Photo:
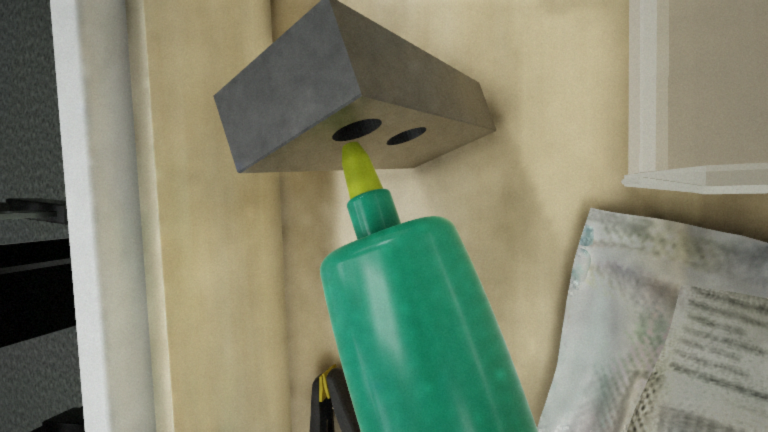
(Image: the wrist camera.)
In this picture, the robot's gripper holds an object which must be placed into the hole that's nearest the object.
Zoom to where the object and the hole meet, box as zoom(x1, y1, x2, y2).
zoom(240, 120, 450, 330)
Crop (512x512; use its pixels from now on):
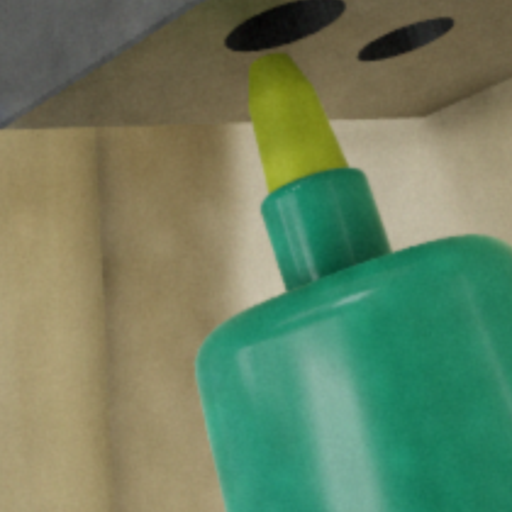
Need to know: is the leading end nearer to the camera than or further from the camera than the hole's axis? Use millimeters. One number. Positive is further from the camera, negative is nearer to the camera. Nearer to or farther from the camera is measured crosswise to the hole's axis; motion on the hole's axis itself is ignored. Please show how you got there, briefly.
Leading end at [268, 60], hole at [285, 25]
Gap along the axis ≈ 2.0 mm
Pushed straight in, it lands at [263, 45]
Its miss has a component of 12.2 px further from the camera
Scale that way ≈ 2.47 px/mm
Offset = 12.2 / 2.47 = 4.9 mm
Answer: 4.9
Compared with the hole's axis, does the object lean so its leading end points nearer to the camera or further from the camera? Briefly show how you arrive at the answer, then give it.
Leading end at [268, 60]
50 mm back along its center line: [400, 453]
If it were straight, that would be at [399, 448]
The difference has a component of 5.3 px nearer to the camera
At about 1.52 px/mm, that's 5.3 / 1.52 = 3.5 mm
Its rear end leans asin(3.5 / 50) = 4° that way, so its leading end points further from the camera
Answer: Further
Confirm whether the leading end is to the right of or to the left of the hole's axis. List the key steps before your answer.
Leading end at [268, 60], hole at [285, 25]
Gap along the axis ≈ 2.0 mm
Pushed straight in, it lands at [263, 45]
Its miss has a component of 27.1 px to the left
Scale that way ≈ 8.25 px/mm
Offset = 27.1 / 8.25 = 3.3 mm
Answer: Left
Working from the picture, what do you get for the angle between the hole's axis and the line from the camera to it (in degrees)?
73
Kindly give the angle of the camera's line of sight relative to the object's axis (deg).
70
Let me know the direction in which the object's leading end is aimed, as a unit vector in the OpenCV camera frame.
[-0.32, -0.94, 0.14]
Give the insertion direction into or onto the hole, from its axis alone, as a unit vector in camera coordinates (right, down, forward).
[-0.32, -0.94, 0.07]
